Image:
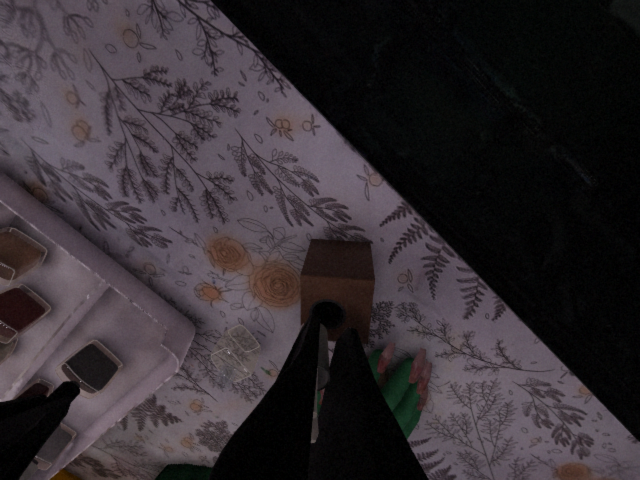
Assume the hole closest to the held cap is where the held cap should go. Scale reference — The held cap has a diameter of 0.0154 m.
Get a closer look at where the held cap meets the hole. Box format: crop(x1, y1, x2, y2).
crop(260, 280, 360, 380)
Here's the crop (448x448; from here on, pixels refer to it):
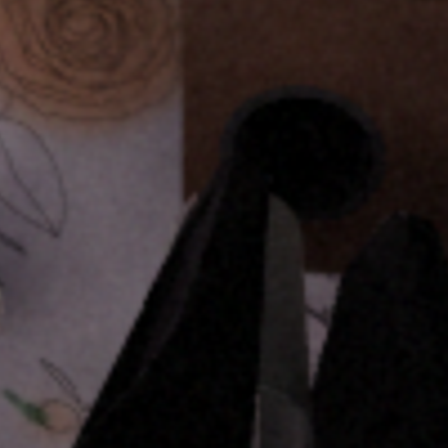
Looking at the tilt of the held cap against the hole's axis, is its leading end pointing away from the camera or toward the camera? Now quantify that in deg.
2° away
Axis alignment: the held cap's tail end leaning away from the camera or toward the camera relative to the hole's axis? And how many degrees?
2° toward
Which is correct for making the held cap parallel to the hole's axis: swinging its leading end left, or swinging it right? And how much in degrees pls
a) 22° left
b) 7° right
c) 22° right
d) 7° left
b
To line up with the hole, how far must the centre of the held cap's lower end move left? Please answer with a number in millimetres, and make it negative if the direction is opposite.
-6.7
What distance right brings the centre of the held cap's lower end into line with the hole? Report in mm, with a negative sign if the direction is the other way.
6.7
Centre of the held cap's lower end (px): (234, 234)
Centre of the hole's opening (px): (302, 155)
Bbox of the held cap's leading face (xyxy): [168, 180, 300, 286]
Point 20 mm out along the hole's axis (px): (289, 265)
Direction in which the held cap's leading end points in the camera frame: [-0.02, -0.39, 0.92]
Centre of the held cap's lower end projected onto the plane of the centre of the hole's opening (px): (249, 151)
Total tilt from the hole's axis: 7°
